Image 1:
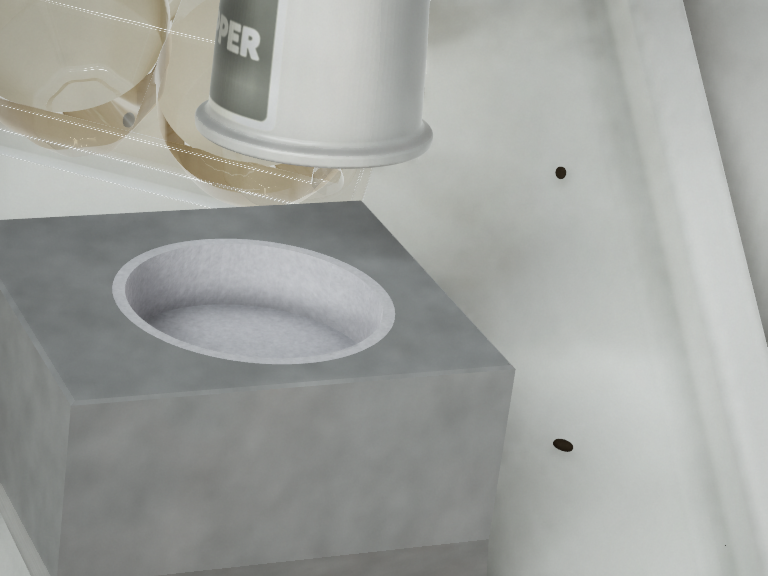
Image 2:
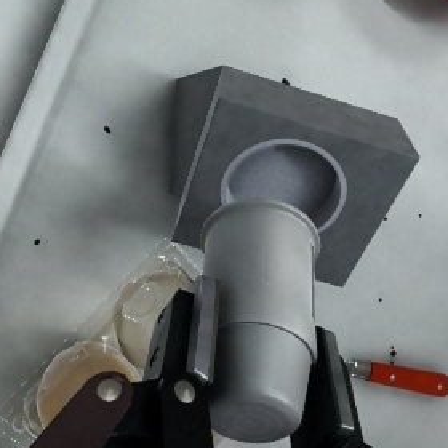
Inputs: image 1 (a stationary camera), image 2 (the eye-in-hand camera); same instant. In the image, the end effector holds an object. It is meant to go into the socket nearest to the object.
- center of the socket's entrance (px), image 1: [254, 298]
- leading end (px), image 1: [313, 135]
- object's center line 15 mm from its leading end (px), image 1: [319, 60]
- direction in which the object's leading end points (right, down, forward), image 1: [-0.09, 0.94, 0.33]
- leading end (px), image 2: [259, 241]
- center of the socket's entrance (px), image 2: [282, 194]
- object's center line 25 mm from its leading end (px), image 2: [256, 292]
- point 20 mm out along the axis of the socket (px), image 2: [285, 221]
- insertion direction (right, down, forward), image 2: [0.06, -0.52, 0.85]
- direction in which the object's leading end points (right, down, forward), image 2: [0.11, -0.59, 0.80]
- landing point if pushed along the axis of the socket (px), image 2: [258, 194]
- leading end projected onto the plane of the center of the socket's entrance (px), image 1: [295, 287]

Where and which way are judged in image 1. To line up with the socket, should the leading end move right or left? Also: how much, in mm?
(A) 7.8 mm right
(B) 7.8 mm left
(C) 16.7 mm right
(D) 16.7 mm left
B

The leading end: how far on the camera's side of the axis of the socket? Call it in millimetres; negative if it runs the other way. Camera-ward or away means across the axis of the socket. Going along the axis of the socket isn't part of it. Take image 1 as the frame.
-7.4

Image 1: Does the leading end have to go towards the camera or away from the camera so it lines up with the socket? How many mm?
7.4 mm towards

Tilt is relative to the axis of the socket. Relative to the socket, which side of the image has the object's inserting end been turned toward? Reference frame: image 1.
Right

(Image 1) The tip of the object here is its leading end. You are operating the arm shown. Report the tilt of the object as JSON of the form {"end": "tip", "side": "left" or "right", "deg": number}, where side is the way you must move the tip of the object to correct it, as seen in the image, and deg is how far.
{"end": "tip", "side": "left", "deg": 1.5}

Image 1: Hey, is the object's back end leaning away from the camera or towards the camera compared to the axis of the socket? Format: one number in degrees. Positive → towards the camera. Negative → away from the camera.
-6.0

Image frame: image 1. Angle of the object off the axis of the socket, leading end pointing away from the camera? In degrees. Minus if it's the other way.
-6.0

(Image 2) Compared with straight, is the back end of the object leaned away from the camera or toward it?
Away from the camera
